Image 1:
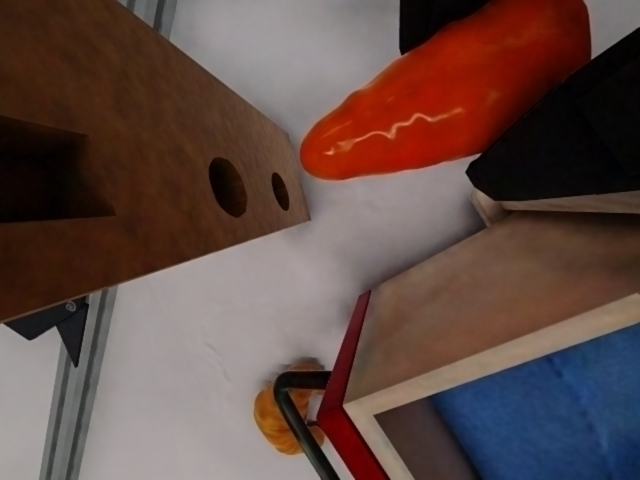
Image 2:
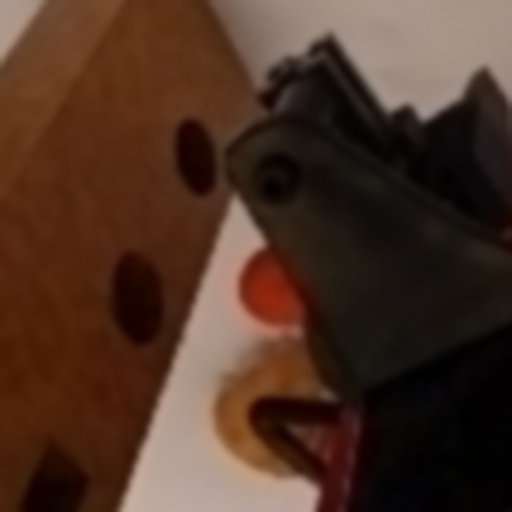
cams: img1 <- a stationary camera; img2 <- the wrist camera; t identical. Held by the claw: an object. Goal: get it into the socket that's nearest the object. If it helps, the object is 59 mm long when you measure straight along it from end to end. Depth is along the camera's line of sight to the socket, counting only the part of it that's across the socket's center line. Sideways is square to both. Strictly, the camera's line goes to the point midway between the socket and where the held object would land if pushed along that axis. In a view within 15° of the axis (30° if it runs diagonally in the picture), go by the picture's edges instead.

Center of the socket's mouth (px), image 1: (229, 187)
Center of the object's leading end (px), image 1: (301, 163)
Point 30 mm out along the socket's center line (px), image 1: (322, 157)
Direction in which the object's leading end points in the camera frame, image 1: [-0.93, 0.35, 0.14]
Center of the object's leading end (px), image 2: (243, 298)
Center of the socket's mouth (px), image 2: (138, 297)
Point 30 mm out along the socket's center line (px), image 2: (271, 276)
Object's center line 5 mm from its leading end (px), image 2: (265, 291)
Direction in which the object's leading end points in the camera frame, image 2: [-0.91, 0.33, 0.27]
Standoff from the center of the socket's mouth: 24.7 mm
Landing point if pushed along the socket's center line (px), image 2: (133, 315)
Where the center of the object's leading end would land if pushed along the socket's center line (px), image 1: (222, 189)
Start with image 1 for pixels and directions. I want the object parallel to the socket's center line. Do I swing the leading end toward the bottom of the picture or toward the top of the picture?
Up
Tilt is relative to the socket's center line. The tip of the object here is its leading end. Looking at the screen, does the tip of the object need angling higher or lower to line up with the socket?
Higher
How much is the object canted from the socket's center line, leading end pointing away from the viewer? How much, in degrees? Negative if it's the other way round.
-8
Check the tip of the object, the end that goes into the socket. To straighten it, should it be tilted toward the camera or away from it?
Away from it
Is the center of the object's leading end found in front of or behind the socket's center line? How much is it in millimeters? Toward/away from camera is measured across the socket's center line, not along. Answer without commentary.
4.1 mm in front
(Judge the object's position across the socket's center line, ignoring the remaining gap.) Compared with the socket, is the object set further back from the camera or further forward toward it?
Further forward
